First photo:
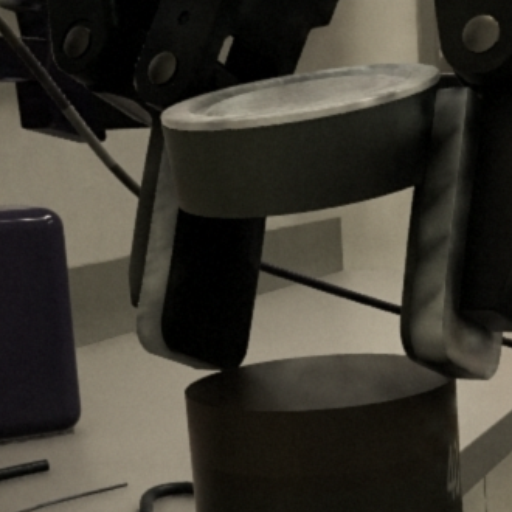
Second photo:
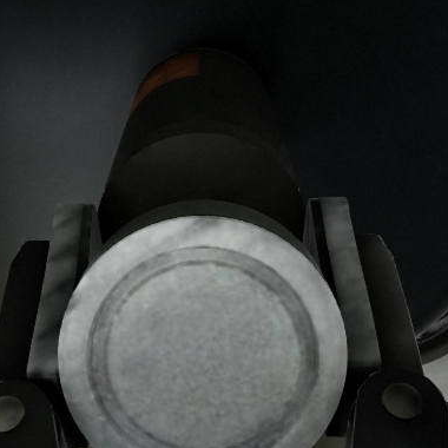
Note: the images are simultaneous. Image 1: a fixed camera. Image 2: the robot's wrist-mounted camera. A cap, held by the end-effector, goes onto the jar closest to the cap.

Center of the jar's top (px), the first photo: [320, 377]
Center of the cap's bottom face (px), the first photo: [315, 178]
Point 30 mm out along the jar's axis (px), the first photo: [308, 175]
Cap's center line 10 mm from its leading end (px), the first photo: [303, 111]
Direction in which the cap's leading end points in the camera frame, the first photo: [0.15, 0.93, 0.34]
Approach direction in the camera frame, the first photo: [0.05, 0.98, 0.17]
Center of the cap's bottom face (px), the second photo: [203, 328]
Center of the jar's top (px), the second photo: [201, 236]
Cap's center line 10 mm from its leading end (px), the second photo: [202, 352]
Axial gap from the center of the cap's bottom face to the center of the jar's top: 29.4 mm
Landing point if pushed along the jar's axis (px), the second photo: [203, 248]
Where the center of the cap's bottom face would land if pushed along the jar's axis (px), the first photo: [327, 374]
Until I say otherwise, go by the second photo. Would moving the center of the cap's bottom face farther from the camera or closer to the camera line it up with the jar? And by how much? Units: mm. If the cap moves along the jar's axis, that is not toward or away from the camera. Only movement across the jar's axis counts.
Closer, 2.5 mm
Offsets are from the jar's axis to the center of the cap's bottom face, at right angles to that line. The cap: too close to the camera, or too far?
Too far
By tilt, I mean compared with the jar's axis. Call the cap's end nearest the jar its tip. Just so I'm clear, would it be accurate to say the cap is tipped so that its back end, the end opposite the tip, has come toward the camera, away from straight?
Yes
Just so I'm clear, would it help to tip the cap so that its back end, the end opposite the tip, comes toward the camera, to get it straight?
No
